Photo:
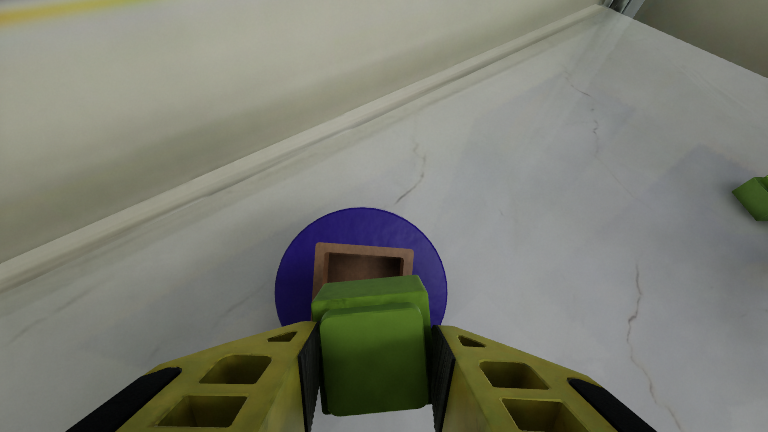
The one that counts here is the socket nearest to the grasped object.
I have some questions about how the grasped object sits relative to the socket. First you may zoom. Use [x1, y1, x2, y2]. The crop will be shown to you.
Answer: [300, 220, 480, 400]
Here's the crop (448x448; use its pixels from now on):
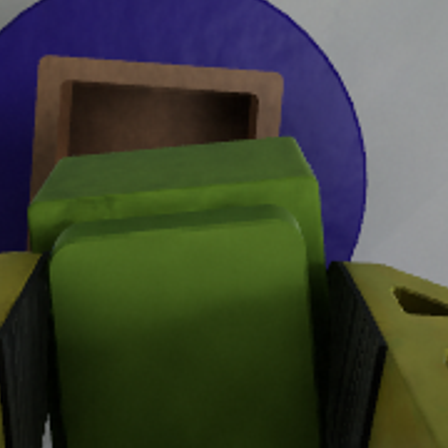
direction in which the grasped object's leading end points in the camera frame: [-0.02, -0.05, 1.00]
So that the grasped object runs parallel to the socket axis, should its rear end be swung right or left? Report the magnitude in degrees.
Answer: 1° right
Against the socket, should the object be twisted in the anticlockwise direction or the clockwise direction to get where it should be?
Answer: clockwise
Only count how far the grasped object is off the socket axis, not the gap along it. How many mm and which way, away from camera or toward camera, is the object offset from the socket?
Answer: 1.5 mm away from the camera.
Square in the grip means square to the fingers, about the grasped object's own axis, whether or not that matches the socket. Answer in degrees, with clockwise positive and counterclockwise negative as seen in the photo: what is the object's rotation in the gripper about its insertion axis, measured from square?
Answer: -8°
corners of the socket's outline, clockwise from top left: (61, 79), (259, 93), (243, 286), (47, 274)
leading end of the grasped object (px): (187, 263)
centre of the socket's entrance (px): (153, 184)
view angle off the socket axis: 17°
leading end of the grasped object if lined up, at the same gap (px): (143, 249)
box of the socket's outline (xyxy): [47, 79, 259, 286]
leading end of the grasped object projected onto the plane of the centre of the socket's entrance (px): (188, 195)
